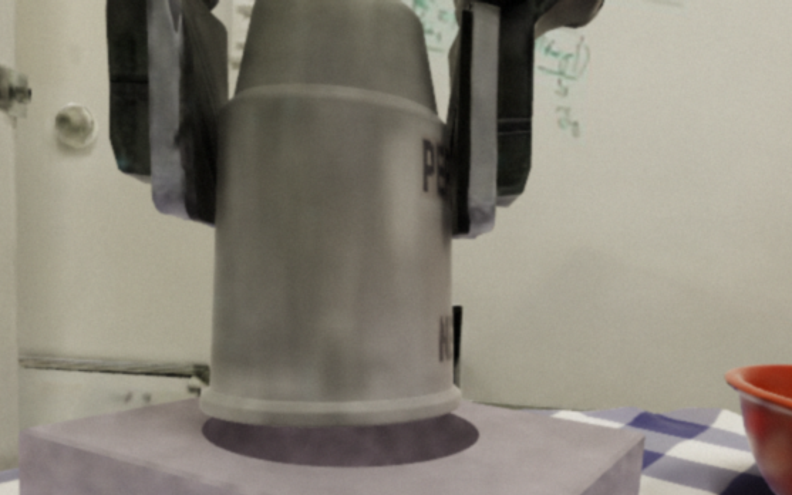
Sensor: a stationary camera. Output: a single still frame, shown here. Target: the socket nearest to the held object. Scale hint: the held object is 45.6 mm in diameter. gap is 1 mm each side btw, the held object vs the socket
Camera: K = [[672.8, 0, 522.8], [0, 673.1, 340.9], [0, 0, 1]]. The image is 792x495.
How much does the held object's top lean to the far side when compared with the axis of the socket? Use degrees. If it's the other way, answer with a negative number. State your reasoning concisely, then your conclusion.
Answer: Lower end at (337, 403)
50 mm back along its center line: (339, 127)
If it were straight, that would be at (352, 125)
The difference has a component of 2.9 px to the far side
At about 0.97 px/mm, that's 2.9 / 0.97 = 3.0 mm
Its top leans asin(3.0 / 50) = 3° that way, so its lower end points to the near side
Answer: 3
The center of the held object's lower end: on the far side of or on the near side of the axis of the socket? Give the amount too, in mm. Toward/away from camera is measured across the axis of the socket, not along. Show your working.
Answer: Lower end at (337, 403), socket at (347, 426)
Gap along the axis ≈ 3.3 mm
Pushed straight in, it lands at (336, 421)
Its miss has a component of 4.8 px to the far side
Scale that way ≈ 1.38 px/mm
Offset = 4.8 / 1.38 = 3.5 mm
Answer: 3.5 mm to the far side
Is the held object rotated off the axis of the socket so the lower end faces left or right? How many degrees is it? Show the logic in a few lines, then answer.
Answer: Lower end at (337, 403)
50 mm back along its center line: (339, 127)
If it were straight, that would be at (352, 125)
The difference has a component of 12.5 px left
At about 5.86 px/mm, that's 12.5 / 5.86 = 2.1 mm
Its top leans asin(2.1 / 50) = 2° that way, so its lower end points right
Answer: 2° right
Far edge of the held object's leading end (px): (339, 386)
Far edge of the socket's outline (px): (348, 397)
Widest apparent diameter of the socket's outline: 277 px
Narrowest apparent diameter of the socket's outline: 69 px
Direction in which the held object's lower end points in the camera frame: [-0.03, 1.00, 0.07]
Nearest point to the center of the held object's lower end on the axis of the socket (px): (348, 407)
